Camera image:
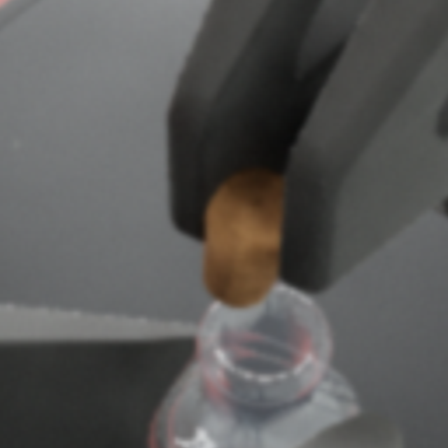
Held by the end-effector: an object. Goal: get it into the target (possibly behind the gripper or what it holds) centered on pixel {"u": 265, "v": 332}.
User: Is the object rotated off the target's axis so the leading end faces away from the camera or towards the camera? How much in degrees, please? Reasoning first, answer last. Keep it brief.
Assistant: If it were straight, the object would be seen about 40° from end-on
It's seen about 37° from end-on
Its tail end leans 40 - 37 = 3° towards the camera, so its leading end points away from the camera
Final answer: 3° away
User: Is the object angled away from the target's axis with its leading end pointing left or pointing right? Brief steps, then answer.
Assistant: Leading end at [233, 283]
10 mm back along its center line: [264, 202]
If it were straight, that would be at [236, 192]
The difference has a component of 28.1 px right
At about 13.51 px/mm, that's 28.1 / 13.51 = 2.1 mm
Its tail end leans asin(2.1 / 10) = 12° that way, so its leading end points left
Final answer: Left
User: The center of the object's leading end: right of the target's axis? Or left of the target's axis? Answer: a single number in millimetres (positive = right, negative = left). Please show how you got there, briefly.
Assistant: Leading end at [233, 283], target at [265, 332]
Gap along the axis ≈ 1.1 mm
Pushed straight in, it lands at [233, 293]
Its miss has a component of 33.9 px left
Scale that way ≈ 12.76 px/mm
Offset = 33.9 / 12.76 = 2.7 mm
Final answer: -2.7
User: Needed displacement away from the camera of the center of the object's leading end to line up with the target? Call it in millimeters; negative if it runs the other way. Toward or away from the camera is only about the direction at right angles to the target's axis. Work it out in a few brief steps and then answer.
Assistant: Leading end at [233, 283], target at [265, 332]
Gap along the axis ≈ 1.1 mm
Pushed straight in, it lands at [233, 293]
Its miss has a component of 38.1 px away from the camera
Scale that way ≈ 10.69 px/mm
Offset = 38.1 / 10.69 = 3.6 mm
Final answer: -3.6
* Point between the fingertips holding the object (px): [240, 210]
